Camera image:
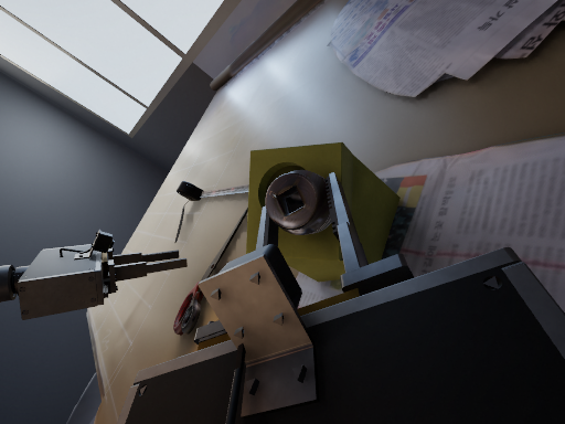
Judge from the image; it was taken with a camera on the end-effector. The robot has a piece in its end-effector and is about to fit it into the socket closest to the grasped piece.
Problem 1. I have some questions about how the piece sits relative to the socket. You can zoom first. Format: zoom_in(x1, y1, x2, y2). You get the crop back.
zoom_in(230, 120, 430, 320)
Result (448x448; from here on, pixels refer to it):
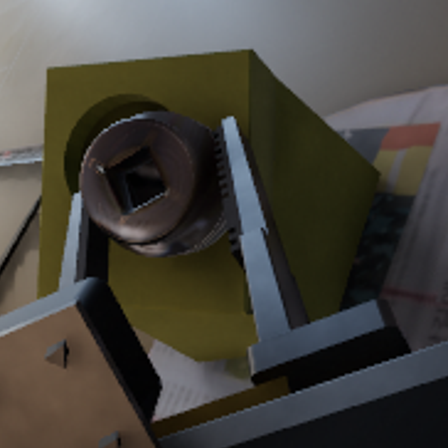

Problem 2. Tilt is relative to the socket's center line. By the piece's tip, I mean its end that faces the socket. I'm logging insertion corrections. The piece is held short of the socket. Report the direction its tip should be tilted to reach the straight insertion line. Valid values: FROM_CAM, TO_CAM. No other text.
TO_CAM

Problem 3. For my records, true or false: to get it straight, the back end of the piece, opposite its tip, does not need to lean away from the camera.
False

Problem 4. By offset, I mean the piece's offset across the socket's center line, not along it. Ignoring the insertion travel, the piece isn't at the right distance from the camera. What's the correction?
Move it farther from the camera.

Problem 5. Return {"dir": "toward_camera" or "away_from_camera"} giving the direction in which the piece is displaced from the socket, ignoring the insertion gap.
{"dir": "toward_camera"}

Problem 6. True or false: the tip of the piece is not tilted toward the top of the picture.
False

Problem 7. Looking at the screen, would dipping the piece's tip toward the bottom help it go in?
Yes
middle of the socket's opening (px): [122, 159]
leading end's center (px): [176, 187]
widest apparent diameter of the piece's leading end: 134 px
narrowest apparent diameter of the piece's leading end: 127 px
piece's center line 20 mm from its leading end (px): [157, 184]
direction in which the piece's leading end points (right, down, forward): [0.37, 0.02, 0.93]
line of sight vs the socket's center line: 25°
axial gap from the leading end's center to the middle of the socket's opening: 2.5 mm
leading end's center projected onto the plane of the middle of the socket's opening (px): [179, 188]
